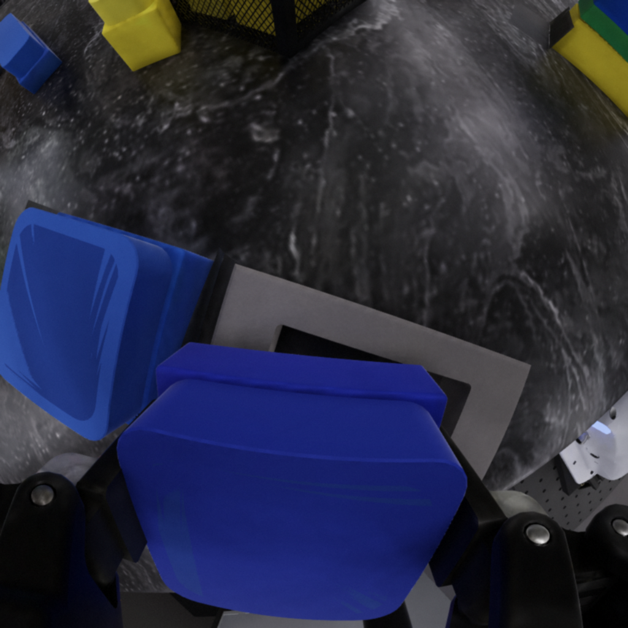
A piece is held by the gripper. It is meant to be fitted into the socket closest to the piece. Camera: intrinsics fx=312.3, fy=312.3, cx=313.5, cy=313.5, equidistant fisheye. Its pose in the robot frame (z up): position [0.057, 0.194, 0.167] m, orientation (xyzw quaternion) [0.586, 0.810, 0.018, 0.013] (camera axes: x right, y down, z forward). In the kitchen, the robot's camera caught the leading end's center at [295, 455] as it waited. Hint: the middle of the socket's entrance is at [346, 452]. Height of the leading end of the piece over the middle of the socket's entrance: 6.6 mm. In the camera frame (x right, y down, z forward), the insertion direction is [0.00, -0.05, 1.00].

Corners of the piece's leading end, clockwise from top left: [186, 341], [424, 364], [379, 526], [201, 508]
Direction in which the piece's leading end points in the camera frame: [0.02, -0.20, 0.98]
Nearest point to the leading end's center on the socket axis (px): [348, 462]
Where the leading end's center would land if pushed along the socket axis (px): [296, 445]

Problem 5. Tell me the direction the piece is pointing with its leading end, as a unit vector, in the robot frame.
[-0.16, -0.03, -0.99]

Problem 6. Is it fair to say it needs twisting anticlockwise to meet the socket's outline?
No

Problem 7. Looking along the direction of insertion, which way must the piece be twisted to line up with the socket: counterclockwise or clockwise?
clockwise

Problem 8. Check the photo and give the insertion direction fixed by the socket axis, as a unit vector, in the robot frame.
[0.00, 0.00, -1.00]

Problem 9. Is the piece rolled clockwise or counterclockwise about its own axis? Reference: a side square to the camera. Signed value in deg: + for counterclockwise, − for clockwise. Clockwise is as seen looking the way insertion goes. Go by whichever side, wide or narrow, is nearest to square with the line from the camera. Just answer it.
+2

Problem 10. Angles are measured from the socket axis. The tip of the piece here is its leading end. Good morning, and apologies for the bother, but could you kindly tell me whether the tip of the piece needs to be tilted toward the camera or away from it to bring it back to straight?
Away

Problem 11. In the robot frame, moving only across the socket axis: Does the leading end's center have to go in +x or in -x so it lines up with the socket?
-x

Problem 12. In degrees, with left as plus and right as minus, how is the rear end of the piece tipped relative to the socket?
+2°

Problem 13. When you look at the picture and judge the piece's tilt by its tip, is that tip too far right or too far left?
The tip is too far right.

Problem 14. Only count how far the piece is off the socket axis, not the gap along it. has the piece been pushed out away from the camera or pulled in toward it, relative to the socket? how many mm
pulled in toward the camera, 3.6 mm

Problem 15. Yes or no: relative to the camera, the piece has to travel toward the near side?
No
